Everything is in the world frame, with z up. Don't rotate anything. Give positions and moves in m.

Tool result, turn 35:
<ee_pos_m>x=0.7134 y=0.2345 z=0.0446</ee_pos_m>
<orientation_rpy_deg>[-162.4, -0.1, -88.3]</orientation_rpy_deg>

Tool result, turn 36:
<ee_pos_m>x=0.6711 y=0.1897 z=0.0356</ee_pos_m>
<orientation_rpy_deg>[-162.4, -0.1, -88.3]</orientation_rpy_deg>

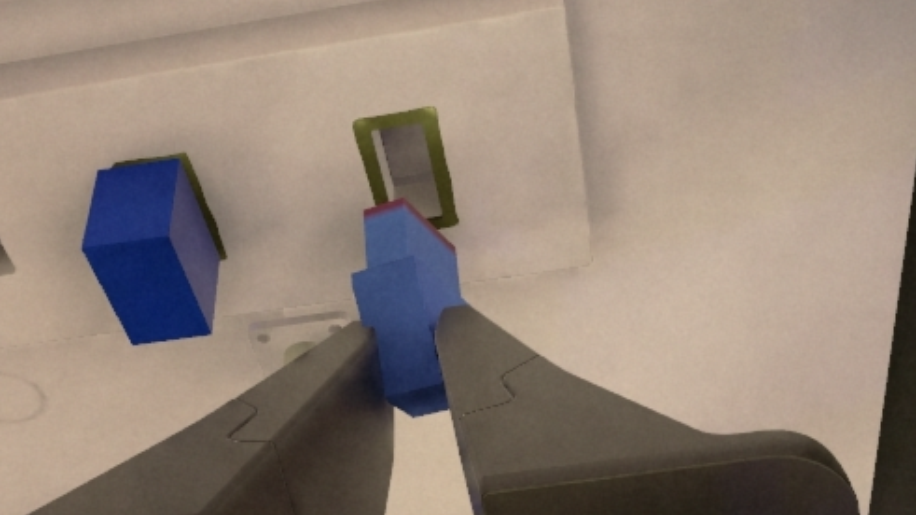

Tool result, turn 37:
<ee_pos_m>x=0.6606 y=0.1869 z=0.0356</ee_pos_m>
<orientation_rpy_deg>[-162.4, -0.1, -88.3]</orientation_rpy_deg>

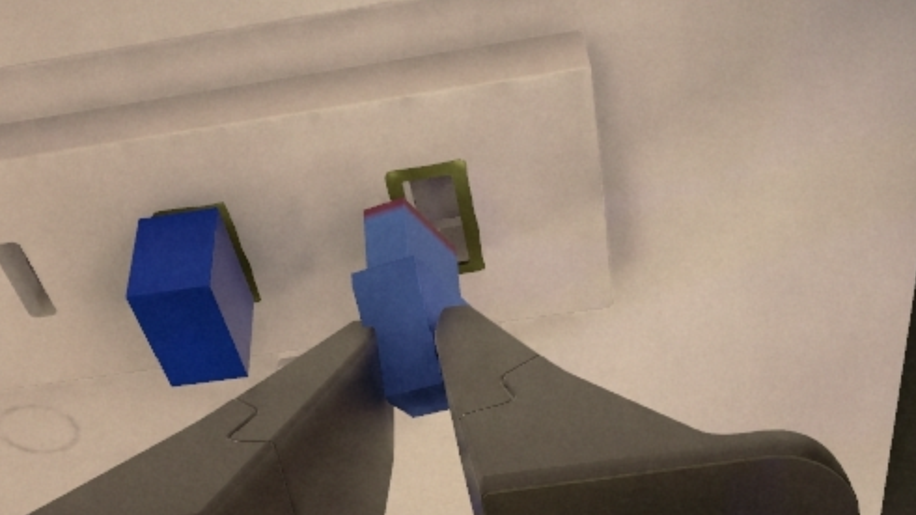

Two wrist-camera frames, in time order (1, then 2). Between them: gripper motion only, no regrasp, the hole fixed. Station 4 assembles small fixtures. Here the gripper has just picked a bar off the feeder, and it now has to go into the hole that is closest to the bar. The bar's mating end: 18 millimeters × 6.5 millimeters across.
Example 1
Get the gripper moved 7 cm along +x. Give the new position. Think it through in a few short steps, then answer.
Now at x=0.6606 y=0.1869 z=0.0356
Move by x=0.0700 y=0.0000 z=0.0000
x: 0.6606 + 0.0700 = 0.7306
y: 0.1869 + 0.0000 = 0.1869
z: 0.0356 + 0.0000 = 0.0356
Final answer: x=0.7306 y=0.1869 z=0.0356
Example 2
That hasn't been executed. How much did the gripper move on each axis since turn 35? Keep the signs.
x=-0.0528 y=-0.0476 z=-0.0090
